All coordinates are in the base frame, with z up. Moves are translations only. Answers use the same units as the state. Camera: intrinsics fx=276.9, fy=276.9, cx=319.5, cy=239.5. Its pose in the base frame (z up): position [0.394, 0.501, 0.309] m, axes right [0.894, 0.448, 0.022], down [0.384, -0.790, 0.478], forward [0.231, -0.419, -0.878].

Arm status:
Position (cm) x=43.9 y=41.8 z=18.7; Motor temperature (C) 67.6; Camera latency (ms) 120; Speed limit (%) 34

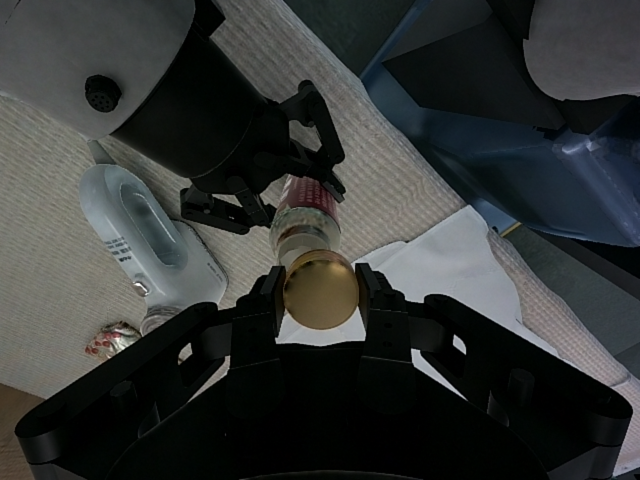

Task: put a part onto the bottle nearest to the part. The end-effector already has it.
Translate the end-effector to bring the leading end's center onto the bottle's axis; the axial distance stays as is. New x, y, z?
x=42.9 y=41.3 z=18.7
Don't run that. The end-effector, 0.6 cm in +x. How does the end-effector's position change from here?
x=0.6 y=0.0 z=0.0
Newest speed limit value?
34%
